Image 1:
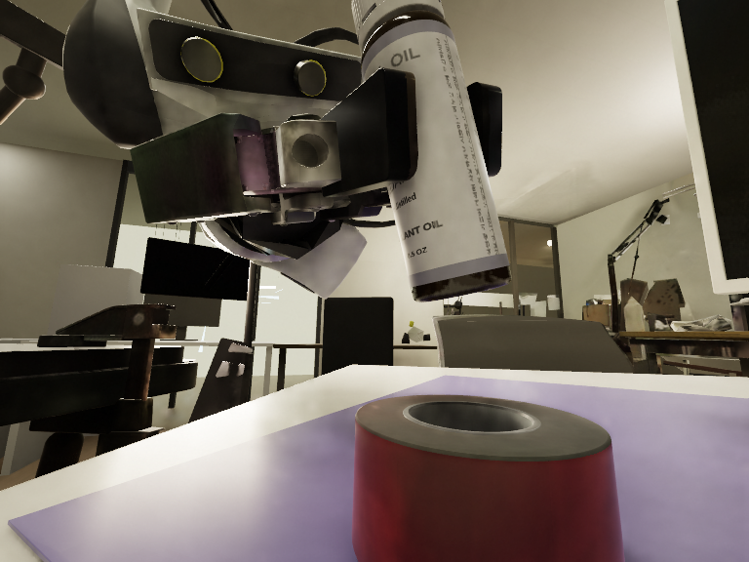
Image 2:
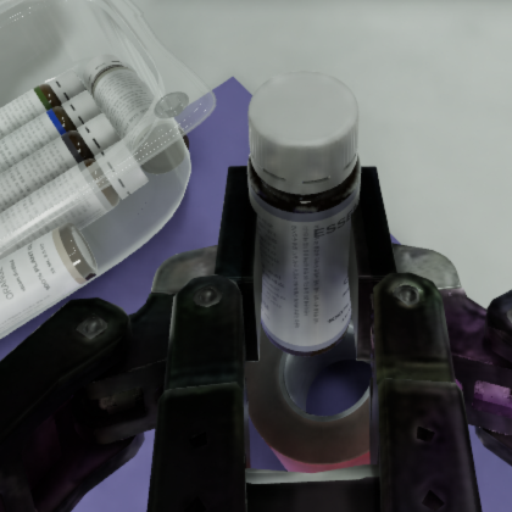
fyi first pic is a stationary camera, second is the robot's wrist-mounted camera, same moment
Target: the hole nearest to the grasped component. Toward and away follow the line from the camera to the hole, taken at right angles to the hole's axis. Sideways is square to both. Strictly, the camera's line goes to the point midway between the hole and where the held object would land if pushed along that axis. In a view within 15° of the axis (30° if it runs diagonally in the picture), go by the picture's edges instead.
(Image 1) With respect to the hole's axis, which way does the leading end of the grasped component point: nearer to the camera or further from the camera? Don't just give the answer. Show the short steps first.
If it were straight, the grasped component would be seen about 97° from end-on
It's seen about 87° from end-on
Its upper end leans 97 - 87 = 10° nearer to the camera, so its leading end points further from the camera
Answer: further
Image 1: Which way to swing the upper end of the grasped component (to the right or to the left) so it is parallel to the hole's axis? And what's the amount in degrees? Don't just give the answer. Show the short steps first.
Leading end at (461, 293)
50 mm back along its center line: (415, 96)
If it were straight, that would be at (455, 107)
The difference has a component of 38.2 px to the left
At about 4.01 px/mm, that's 38.2 / 4.01 = 9.5 mm
Its upper end leans asin(9.5 / 50) = 11° that way, so its leading end points to the right
Answer: 11° right
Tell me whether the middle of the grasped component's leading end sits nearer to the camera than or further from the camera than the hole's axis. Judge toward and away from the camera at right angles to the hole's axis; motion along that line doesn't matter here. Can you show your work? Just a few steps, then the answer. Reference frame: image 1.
Image 1: leading end at (461, 293), hole at (466, 414)
Image 2: leading end at (305, 315), hole at (328, 366)
Let g be the gap along the axis, d the offset away from image 1's camera, and s the offset to the right in image 1
s ≈ -0.2 mm
In image 1 it looks 26.8 mm out along the axis: 0.98 g + 0.22 d = 26.8
In image 2 it looks 0.9 mm across the axis (right is positive): -0.93 d - 0.38 s = 0.9
Solving: g = 27.5 mm, d = -0.9 mm
Answer: nearer
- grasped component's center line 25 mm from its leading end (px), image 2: (305, 260)
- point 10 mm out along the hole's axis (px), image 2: (320, 349)
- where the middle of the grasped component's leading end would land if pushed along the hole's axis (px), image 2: (331, 364)
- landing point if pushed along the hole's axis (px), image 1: (465, 415)
